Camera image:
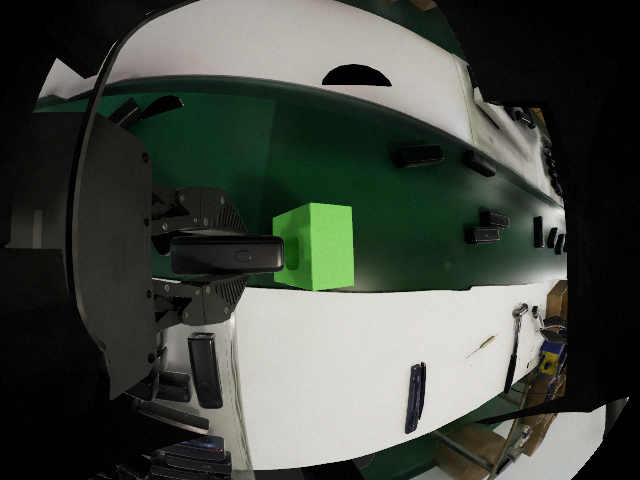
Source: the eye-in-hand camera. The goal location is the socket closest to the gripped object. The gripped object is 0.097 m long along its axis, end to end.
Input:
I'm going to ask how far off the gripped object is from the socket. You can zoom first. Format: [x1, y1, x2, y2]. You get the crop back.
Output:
[100, 90, 360, 350]
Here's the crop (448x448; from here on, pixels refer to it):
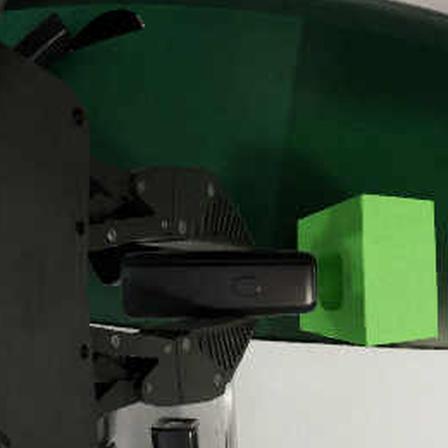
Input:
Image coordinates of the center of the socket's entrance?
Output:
[329, 280]
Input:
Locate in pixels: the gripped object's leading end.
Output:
[312, 280]
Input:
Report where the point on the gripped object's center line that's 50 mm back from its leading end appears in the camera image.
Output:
[217, 283]
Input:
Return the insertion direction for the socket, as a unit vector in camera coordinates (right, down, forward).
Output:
[0.85, 0.00, 0.52]
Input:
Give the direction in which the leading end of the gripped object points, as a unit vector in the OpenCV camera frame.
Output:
[0.92, -0.01, 0.39]
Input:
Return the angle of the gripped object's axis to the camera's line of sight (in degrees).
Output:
76 degrees
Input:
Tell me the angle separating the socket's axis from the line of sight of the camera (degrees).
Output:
65 degrees
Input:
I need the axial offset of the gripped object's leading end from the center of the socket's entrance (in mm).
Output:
16.7 mm
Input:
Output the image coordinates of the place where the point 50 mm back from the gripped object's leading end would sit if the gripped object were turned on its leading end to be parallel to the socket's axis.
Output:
[218, 282]
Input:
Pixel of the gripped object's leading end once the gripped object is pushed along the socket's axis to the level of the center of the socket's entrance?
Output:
[341, 280]
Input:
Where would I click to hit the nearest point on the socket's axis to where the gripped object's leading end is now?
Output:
[302, 280]
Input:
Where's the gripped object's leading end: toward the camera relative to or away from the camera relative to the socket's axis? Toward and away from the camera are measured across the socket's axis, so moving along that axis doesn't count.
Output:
Toward
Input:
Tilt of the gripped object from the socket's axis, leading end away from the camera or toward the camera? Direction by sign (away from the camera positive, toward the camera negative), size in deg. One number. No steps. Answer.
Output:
-9
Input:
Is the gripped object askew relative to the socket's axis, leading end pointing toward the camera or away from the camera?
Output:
Toward
